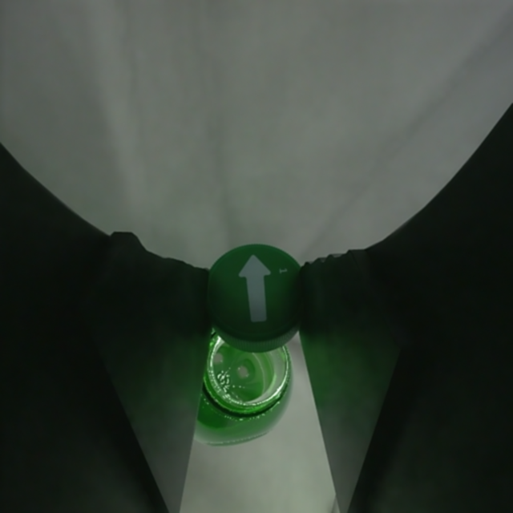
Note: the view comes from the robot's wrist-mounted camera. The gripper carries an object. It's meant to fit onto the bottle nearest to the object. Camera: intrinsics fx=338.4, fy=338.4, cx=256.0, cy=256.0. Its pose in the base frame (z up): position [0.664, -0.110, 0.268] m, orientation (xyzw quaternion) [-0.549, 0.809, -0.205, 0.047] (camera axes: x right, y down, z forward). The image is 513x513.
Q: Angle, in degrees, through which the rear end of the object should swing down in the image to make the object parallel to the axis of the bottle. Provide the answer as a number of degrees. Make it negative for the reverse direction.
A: 6

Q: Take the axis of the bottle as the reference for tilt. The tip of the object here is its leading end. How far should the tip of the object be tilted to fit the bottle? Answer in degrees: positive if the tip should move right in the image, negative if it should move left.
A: -9°

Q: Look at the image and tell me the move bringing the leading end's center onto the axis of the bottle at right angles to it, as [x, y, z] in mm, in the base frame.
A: [-15.0, 8.1, 0.0]
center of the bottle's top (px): (249, 363)

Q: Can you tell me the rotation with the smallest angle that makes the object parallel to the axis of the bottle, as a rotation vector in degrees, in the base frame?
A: [6, -10, 0]
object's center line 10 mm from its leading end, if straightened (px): (261, 294)
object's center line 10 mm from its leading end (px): (256, 291)

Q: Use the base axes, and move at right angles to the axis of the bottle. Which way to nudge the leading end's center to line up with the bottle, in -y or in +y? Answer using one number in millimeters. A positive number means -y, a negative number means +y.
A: -8.1

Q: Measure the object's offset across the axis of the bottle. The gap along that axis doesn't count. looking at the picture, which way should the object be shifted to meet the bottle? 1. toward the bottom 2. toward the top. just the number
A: 1

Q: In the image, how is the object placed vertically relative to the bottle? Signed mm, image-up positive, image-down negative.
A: +17.0 mm

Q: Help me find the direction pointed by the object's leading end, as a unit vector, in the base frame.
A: [-0.16, -0.11, -0.98]

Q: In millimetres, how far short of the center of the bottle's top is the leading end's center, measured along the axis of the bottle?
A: Unclear from nearly end-on: probably 0 to 9 mm. A look from the side would help.

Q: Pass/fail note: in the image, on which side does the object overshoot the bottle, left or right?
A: Right

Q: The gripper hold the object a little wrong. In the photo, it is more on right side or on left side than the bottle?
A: Right side
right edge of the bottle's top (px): (290, 363)

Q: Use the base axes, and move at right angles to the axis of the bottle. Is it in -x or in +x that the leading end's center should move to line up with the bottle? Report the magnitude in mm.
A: -x, 15.0 mm
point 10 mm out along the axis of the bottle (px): (254, 359)
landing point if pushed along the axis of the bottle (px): (254, 307)
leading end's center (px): (256, 304)
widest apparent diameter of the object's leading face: 97 px
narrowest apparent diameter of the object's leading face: 92 px
